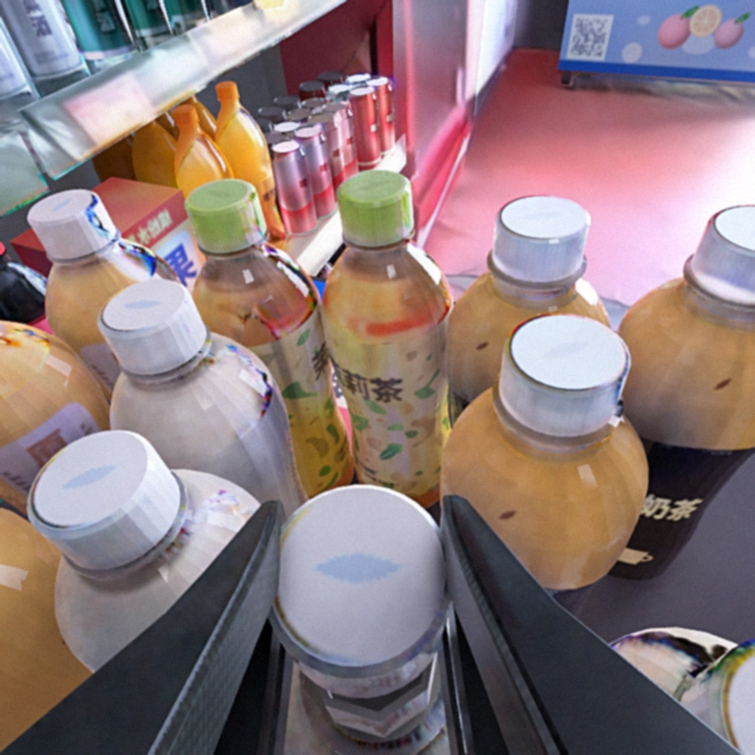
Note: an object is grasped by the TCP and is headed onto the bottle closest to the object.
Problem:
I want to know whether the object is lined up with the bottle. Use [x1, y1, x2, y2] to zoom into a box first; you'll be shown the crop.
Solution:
[240, 460, 530, 750]
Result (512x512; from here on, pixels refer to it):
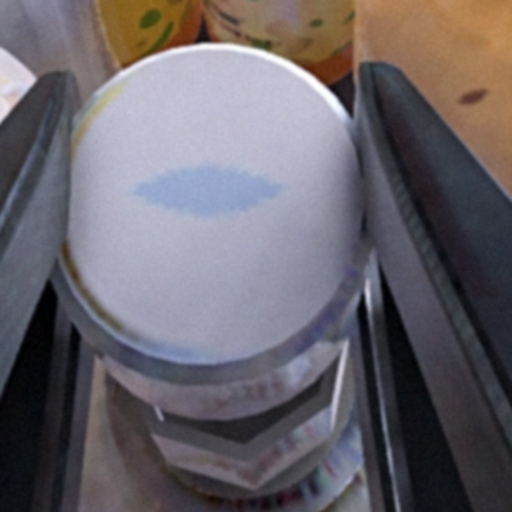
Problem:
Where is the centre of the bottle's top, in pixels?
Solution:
(232, 319)
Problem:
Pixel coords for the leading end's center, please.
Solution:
(218, 250)
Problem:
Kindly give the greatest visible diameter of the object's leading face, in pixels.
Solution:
311
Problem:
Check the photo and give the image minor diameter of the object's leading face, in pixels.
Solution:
293
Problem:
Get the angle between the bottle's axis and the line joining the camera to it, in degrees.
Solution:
17.4
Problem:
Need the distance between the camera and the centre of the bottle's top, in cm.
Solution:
11.1 cm
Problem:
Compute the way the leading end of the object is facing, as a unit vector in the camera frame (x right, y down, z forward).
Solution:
[0.04, 0.63, 0.78]
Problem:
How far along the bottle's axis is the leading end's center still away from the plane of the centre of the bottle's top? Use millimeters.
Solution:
5.9 mm
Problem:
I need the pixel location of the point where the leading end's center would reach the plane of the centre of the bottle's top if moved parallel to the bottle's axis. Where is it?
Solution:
(223, 271)
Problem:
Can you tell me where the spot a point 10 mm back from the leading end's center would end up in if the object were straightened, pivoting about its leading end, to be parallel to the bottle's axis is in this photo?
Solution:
(210, 212)
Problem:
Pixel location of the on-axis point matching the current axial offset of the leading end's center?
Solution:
(228, 300)
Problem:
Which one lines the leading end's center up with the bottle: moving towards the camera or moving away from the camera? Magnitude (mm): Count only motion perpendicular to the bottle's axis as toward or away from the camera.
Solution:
5.1 mm towards
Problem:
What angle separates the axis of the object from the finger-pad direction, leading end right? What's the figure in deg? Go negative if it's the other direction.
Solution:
2.1
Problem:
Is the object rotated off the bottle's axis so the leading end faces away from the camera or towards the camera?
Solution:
Away
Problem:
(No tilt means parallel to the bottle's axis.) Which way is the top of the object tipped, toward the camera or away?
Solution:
toward
